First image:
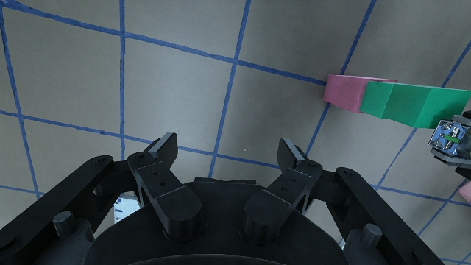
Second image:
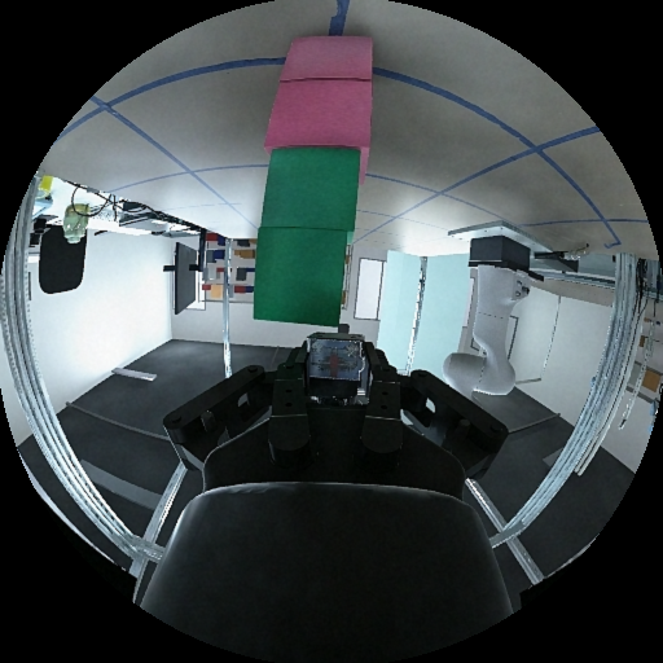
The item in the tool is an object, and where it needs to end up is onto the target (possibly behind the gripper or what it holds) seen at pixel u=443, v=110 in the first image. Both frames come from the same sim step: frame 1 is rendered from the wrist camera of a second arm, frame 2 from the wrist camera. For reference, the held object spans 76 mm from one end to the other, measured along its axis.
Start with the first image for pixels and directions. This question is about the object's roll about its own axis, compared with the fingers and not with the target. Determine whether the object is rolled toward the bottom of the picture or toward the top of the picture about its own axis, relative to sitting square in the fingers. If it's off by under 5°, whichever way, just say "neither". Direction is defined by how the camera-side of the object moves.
Down
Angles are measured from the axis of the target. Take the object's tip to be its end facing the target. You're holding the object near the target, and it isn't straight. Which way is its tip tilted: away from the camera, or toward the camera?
toward
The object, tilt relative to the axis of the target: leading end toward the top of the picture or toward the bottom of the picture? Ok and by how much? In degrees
2° up
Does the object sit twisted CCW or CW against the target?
It sits twisted 6° CCW.
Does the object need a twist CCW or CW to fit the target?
It needs a 6° twist CW.
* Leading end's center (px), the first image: (443, 131)
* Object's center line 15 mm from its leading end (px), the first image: (459, 137)
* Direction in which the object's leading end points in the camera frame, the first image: [-0.12, -0.42, 0.90]
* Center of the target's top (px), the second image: (302, 315)
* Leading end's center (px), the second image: (337, 335)
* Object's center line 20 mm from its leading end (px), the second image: (336, 366)
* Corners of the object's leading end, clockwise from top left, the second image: (304, 336), (314, 331), (365, 334), (364, 340)
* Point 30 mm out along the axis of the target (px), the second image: (300, 360)
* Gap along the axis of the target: 10.6 mm
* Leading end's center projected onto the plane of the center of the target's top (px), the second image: (338, 319)
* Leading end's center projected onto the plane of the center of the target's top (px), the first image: (433, 128)
